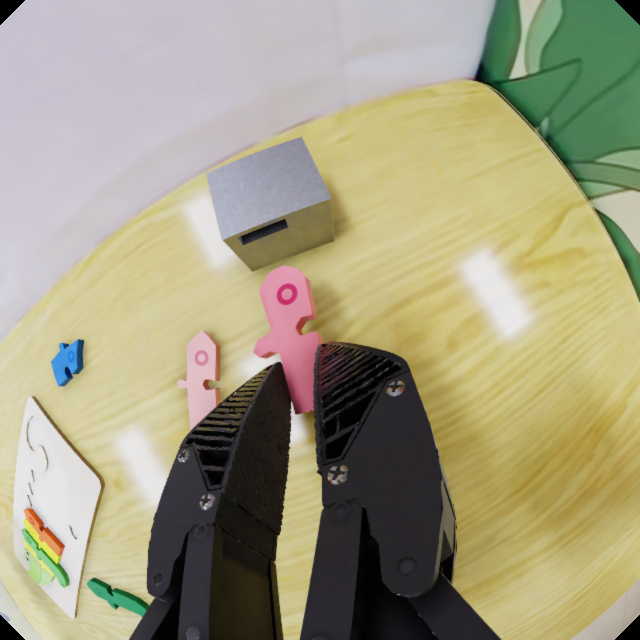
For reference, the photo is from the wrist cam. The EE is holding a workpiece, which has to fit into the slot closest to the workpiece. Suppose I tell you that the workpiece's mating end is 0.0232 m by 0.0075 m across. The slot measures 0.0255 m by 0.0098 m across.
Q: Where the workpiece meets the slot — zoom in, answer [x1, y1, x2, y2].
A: [120, 120, 440, 440]
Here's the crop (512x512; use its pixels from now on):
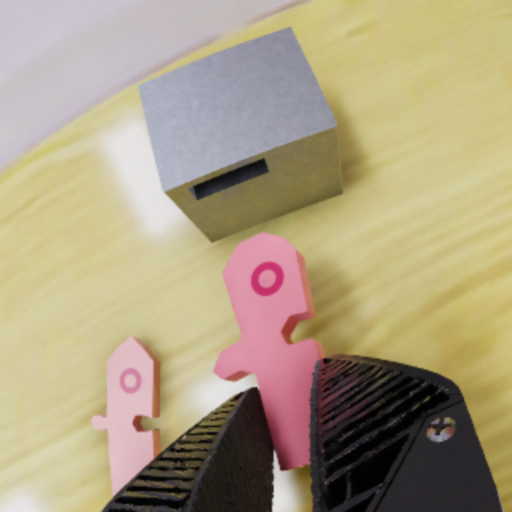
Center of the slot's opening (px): [229, 179]
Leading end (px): [255, 241]
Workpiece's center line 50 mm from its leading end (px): [301, 404]
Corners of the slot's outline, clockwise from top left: [187, 188], [264, 158], [269, 172], [197, 200]
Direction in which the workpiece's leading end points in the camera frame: [-0.29, -0.91, 0.30]
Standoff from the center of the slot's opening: 24.0 mm
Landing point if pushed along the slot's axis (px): [233, 175]

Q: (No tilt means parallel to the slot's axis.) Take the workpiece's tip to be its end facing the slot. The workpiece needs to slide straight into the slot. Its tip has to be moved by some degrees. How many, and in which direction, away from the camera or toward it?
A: 8 degrees, toward the camera.

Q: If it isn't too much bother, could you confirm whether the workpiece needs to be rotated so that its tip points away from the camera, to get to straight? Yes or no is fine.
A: No

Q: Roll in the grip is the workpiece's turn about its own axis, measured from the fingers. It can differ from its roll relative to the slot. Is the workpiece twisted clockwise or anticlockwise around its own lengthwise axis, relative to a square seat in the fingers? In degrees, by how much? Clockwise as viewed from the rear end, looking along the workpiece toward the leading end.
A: Anticlockwise, 1°

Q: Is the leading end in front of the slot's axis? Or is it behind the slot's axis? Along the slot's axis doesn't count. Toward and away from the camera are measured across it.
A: In front

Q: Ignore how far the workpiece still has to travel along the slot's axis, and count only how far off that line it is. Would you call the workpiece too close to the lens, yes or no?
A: Yes

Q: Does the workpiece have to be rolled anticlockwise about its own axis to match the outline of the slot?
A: No

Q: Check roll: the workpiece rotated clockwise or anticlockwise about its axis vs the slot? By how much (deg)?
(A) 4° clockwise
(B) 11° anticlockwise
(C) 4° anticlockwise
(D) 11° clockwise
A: B

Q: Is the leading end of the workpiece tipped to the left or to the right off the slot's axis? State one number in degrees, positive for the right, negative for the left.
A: 3

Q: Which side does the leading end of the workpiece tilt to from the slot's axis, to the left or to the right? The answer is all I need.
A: Right
